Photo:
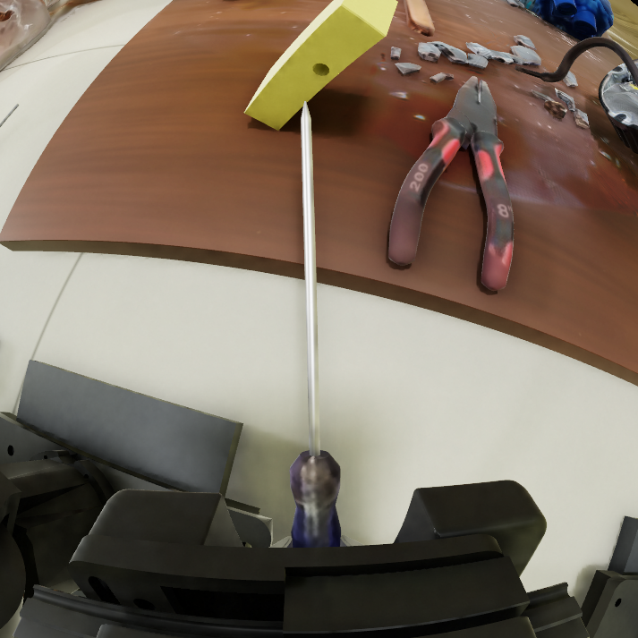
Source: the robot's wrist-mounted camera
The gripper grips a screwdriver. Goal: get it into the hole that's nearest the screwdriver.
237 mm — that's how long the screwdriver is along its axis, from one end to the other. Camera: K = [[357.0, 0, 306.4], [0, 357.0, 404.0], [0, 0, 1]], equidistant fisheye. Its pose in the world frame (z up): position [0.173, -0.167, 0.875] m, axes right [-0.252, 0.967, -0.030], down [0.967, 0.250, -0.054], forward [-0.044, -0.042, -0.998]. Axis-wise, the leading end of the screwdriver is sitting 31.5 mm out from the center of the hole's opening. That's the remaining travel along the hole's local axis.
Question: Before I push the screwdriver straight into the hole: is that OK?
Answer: Not yet. Swing the screwdriver's tail end 19 degrees left and 9 degrees to the near side, pivoting on its leading end. Shift the screwdriver 1.8 mm to the far side. Then guide it straight in.

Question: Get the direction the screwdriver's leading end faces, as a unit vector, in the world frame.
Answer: [-0.93, -0.26, 0.24]

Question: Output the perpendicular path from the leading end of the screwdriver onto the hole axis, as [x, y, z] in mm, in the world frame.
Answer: [0.0, -0.5, -1.7]

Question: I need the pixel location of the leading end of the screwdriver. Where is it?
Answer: x=305, y=101

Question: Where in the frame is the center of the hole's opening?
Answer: x=321, y=69

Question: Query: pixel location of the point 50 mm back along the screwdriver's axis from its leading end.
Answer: x=308, y=198

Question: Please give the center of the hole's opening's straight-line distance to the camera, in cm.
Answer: 19.9 cm

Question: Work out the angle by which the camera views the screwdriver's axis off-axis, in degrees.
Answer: 52 degrees

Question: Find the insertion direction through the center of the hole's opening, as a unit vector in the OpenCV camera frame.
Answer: [0.25, -0.97, 0.04]

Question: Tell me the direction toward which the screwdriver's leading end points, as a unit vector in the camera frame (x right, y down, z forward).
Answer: [-0.03, -0.98, -0.19]

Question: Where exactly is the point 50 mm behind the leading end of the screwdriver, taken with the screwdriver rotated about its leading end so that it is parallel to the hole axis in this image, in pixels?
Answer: x=270, y=181

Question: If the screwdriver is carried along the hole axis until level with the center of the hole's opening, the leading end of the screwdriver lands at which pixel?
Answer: x=322, y=67

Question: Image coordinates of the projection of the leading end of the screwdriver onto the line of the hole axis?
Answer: x=304, y=104
